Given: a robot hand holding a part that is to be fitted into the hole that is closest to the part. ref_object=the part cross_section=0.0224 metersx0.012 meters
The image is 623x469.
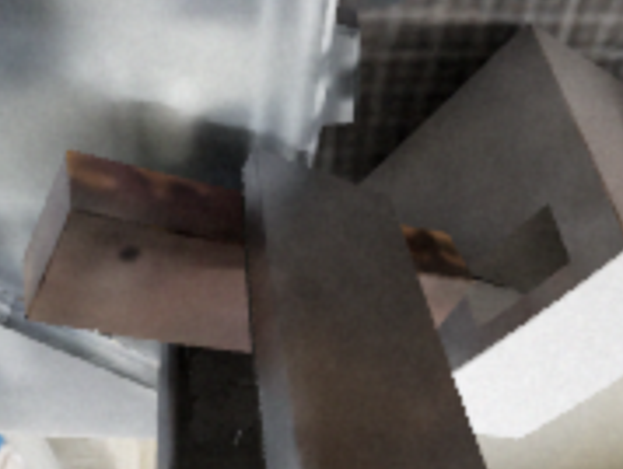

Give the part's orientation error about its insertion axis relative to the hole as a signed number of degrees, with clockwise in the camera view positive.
-11°

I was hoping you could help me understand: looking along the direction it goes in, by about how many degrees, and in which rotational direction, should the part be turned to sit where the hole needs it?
11° clockwise

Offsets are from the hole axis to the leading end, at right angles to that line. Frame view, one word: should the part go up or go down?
up

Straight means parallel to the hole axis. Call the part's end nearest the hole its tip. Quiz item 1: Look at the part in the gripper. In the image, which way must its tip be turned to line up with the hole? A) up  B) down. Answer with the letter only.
B

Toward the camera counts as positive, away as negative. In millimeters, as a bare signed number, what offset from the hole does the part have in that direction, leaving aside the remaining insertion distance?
-4
